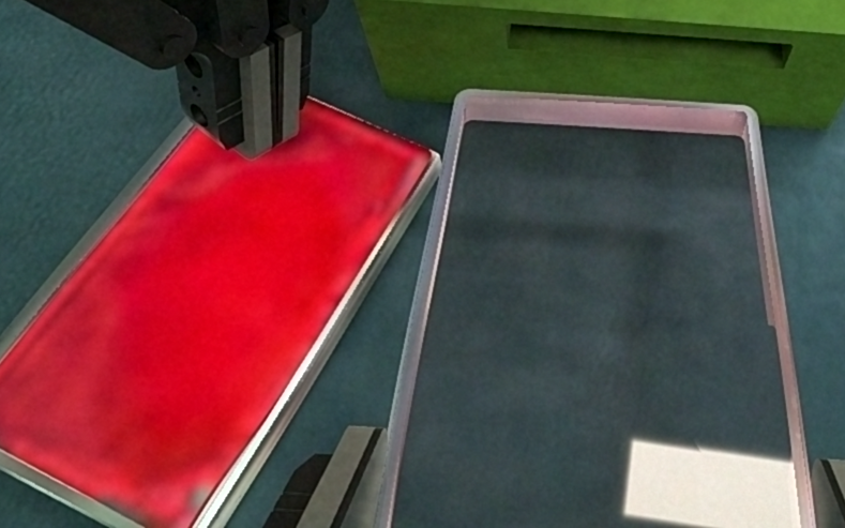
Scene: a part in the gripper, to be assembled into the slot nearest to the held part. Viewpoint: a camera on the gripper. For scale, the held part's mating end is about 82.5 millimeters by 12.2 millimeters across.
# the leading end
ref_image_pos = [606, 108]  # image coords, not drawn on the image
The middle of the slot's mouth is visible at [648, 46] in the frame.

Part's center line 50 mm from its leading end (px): [602, 266]
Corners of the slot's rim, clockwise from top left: [505, 22], [794, 44], [783, 68], [507, 48]
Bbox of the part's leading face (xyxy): [460, 85, 753, 130]
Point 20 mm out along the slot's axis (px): [647, 105]
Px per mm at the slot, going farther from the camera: 2.0
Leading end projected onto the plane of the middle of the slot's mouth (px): [609, 43]
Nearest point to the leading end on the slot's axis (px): [647, 111]
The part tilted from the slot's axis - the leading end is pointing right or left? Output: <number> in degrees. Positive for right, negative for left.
-1
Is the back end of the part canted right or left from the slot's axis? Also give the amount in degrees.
Right, 1°
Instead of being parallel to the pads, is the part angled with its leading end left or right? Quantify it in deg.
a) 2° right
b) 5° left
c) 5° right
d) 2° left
d
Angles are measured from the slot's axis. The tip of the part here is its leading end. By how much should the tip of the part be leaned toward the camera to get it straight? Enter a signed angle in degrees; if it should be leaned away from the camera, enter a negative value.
11°
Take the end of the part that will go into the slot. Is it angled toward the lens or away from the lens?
Away from the lens
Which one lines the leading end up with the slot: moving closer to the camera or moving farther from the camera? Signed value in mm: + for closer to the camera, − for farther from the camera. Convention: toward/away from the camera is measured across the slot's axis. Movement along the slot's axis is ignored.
-0.7
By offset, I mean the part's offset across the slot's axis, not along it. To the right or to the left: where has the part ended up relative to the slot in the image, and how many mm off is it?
To the left, 11.4 mm
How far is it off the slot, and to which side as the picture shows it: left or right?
11.4 mm to the left
